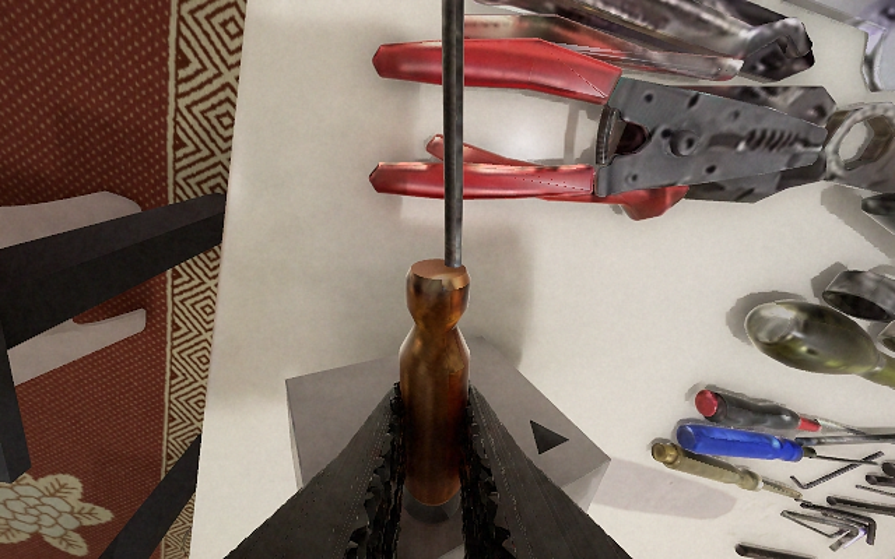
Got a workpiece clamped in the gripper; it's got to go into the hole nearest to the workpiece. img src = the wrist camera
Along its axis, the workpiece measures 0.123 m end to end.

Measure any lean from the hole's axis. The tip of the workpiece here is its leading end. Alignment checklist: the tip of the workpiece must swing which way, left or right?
left
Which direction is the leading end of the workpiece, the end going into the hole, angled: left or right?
right
